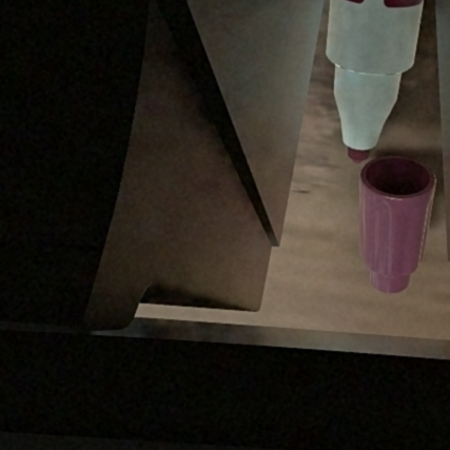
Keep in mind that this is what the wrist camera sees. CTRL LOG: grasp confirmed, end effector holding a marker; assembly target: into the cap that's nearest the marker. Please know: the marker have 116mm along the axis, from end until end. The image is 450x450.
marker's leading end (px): (357, 160)
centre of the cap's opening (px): (397, 175)
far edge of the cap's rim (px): (397, 158)
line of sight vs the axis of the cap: 55.8°
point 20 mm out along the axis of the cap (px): (404, 93)
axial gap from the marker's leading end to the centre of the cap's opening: 3 mm
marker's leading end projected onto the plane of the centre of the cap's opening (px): (356, 173)
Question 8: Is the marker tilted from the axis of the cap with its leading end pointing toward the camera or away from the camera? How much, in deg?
toward, 0.4°
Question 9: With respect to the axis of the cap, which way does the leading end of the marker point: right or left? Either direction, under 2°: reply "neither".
left
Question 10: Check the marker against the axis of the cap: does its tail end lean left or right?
right
